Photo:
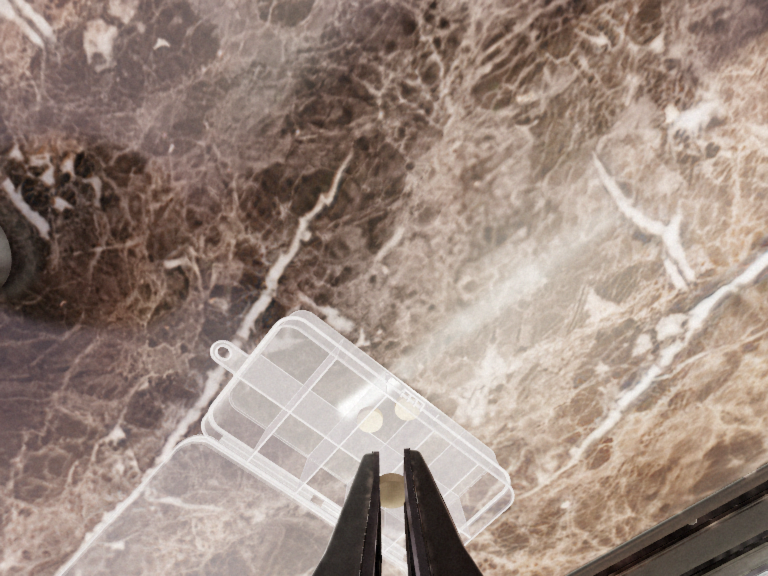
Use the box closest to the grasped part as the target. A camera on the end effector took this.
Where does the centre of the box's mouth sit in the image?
[386, 438]
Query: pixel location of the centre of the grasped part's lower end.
[391, 482]
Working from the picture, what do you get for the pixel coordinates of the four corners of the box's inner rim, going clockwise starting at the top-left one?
[387, 396], [433, 430], [385, 478], [340, 446]
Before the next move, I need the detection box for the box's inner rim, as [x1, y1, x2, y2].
[340, 396, 433, 478]
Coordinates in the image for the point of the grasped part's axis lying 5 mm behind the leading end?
[391, 497]
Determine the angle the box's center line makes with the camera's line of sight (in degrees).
41
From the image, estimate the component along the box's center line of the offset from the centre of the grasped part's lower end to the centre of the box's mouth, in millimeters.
20
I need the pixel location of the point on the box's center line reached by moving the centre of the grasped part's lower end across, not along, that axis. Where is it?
[386, 482]
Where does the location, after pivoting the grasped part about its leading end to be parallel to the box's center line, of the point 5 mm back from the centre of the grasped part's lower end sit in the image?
[391, 496]
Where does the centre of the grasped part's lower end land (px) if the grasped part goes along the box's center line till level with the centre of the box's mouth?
[390, 438]
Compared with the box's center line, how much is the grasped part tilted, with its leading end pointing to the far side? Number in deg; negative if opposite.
-5
